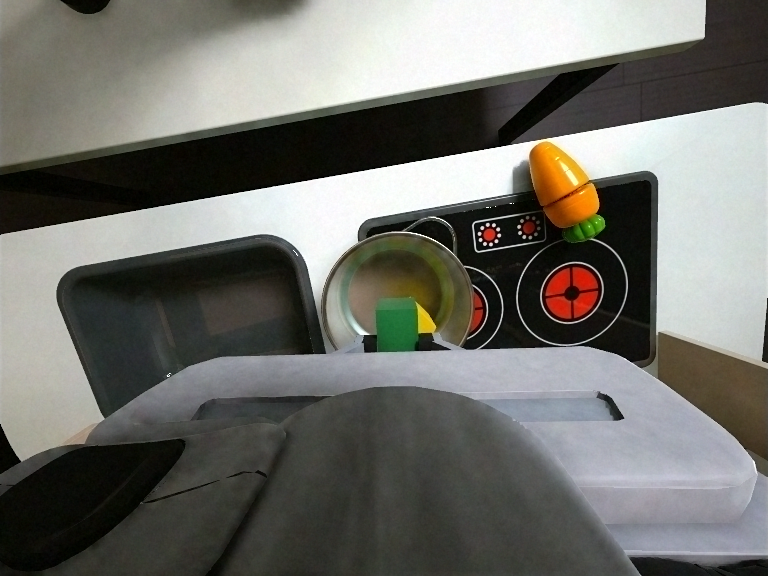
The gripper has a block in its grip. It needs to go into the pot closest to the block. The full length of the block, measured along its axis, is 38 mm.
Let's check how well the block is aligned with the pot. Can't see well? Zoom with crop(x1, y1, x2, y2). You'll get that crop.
crop(260, 170, 520, 430)
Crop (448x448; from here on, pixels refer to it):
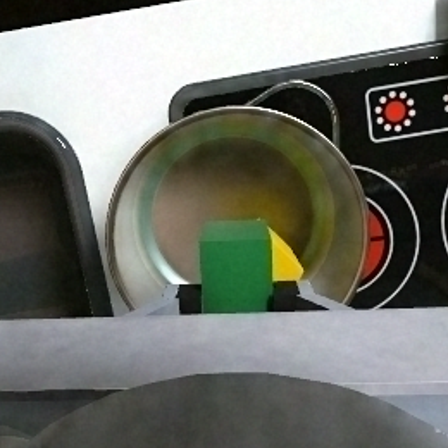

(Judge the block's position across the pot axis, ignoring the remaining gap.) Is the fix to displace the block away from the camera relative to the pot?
No

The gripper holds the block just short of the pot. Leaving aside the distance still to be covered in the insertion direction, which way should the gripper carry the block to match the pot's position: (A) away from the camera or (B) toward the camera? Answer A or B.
B

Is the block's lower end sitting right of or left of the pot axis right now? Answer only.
Left

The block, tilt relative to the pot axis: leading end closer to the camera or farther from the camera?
Farther

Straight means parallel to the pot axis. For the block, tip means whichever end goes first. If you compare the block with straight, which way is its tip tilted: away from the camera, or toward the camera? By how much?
Away from the camera, 2 degrees

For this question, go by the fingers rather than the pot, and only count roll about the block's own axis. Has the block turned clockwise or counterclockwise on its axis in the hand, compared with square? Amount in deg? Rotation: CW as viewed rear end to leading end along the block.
0°

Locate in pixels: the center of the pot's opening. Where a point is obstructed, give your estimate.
(238, 241)

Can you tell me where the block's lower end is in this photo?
(237, 261)

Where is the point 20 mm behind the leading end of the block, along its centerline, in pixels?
(237, 275)

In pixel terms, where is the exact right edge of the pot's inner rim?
(363, 216)

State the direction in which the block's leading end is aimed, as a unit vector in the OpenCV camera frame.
[0.05, -0.16, 0.99]

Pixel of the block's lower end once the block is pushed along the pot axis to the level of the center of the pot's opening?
(236, 257)
